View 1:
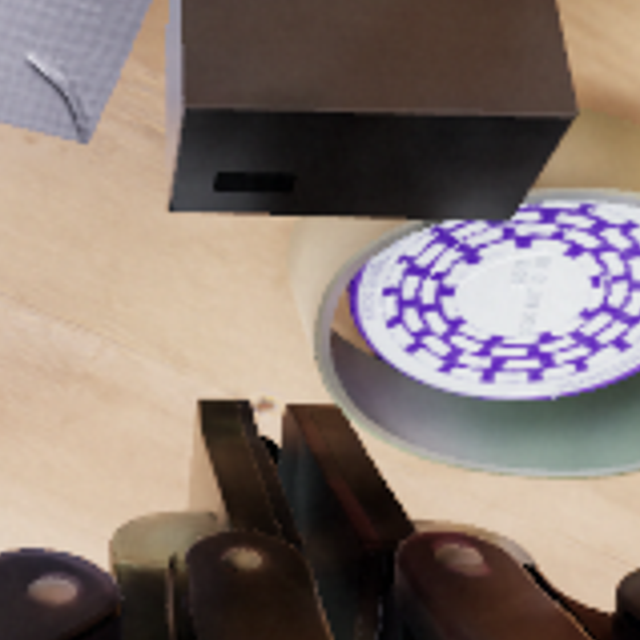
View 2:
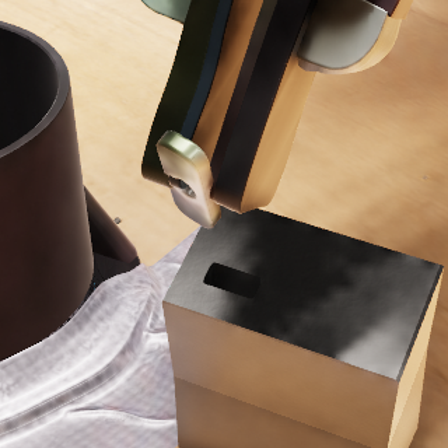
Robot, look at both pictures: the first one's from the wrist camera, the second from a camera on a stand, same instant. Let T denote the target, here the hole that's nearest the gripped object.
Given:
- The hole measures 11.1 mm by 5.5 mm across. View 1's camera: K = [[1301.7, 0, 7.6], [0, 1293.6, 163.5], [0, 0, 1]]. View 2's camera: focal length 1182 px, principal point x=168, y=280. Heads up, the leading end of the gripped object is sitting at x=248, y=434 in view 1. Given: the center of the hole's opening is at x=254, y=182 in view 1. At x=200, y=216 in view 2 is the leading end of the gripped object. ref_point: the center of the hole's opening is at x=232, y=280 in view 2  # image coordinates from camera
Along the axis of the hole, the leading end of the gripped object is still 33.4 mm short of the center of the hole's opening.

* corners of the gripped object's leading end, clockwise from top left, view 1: x=219, y=434, x=227, y=431, x=278, y=434, x=269, y=437
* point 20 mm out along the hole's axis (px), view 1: x=261, y=313
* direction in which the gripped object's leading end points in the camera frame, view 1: [0.02, -0.94, 0.33]
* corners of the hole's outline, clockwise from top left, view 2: x=212, y=261, x=263, y=278, x=252, y=299, x=201, y=282
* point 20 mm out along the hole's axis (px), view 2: x=228, y=222
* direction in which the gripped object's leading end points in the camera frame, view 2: [0.14, 0.36, 0.92]
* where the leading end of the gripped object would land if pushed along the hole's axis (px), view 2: x=209, y=315
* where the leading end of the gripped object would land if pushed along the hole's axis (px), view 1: x=239, y=213
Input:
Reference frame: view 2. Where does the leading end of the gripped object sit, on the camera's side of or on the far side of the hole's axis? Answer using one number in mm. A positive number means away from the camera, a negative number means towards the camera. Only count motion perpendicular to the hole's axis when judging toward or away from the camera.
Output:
-8
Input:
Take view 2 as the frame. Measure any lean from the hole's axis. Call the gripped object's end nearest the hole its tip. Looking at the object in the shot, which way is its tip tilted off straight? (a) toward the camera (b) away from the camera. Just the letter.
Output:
b
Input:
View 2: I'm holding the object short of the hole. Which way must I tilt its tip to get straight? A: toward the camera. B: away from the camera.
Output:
A
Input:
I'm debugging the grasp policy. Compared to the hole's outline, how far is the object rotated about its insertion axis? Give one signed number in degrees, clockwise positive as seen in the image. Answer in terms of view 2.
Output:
14°
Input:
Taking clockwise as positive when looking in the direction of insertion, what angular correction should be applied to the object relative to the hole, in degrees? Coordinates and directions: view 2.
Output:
-14°
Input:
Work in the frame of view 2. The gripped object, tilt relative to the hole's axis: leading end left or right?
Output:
right
